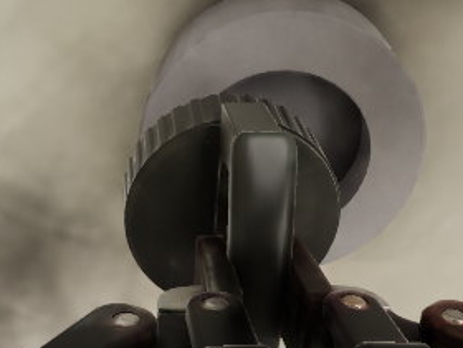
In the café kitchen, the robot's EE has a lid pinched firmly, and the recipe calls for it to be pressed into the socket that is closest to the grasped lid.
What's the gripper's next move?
Swing the lid's tail end 8° to the left, pivoting on its leading end. Shift the lid 20.2 mm to the right and 7.4 mm away from the viewer. Then guide it straight in.
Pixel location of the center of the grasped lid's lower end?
(224, 191)
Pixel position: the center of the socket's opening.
(278, 158)
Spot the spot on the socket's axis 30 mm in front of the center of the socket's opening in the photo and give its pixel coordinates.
(283, 195)
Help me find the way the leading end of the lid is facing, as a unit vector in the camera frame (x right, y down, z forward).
[-0.06, -0.51, 0.86]
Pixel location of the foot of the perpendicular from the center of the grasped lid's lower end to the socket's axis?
(285, 206)
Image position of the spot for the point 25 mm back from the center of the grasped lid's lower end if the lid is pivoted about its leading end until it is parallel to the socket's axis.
(223, 231)
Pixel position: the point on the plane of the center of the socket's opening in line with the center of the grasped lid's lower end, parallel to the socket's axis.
(225, 145)
